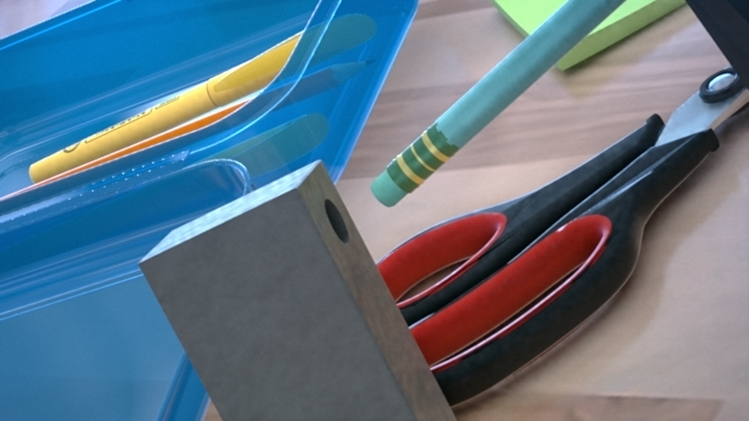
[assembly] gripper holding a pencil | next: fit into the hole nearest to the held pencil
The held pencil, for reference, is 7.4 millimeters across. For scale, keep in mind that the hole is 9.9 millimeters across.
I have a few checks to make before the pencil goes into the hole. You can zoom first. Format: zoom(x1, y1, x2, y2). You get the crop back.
zoom(250, 30, 550, 330)
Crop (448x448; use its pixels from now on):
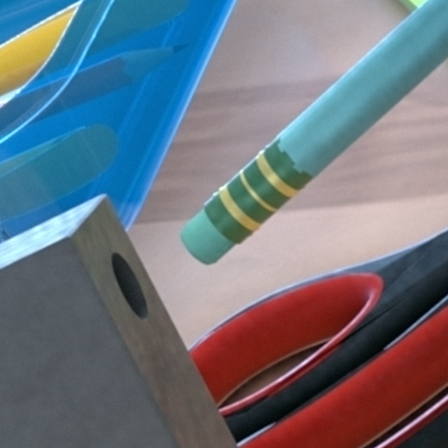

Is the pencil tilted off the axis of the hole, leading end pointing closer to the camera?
No

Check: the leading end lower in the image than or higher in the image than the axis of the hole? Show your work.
Leading end at (194, 249), hole at (129, 286)
Gap along the axis ≈ 9.5 mm
Pushed straight in, it lands at (131, 279)
Its miss has a component of 5.2 px up in the image
Scale that way ≈ 7.52 px/mm
Offset = 5.2 / 7.52 = 0.7 mm
Answer: Higher

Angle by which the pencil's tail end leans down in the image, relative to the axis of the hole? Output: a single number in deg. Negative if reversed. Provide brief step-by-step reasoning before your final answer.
Leading end at (194, 249)
30 mm back along its center line: (356, 102)
If it were straight, that would be at (396, 154)
The difference has a component of 63.1 px up in the image
At about 7.72 px/mm, that's 63.1 / 7.72 = 8.2 mm
Its tail end leans asin(8.2 / 30) = 16° that way, so its leading end points down in the image
Answer: -16

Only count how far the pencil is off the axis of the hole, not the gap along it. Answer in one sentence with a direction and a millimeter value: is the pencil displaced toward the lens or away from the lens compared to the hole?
It is displaced 2.4 mm away from the lens.

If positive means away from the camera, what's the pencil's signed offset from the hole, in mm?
+2.4 mm

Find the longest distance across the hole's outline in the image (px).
75 px

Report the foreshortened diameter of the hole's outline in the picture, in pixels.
20 px

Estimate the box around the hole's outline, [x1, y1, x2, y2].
[111, 252, 147, 320]

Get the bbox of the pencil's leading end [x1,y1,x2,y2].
[176, 231, 211, 268]

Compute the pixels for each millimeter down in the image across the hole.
7.5

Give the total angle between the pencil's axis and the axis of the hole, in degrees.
17°
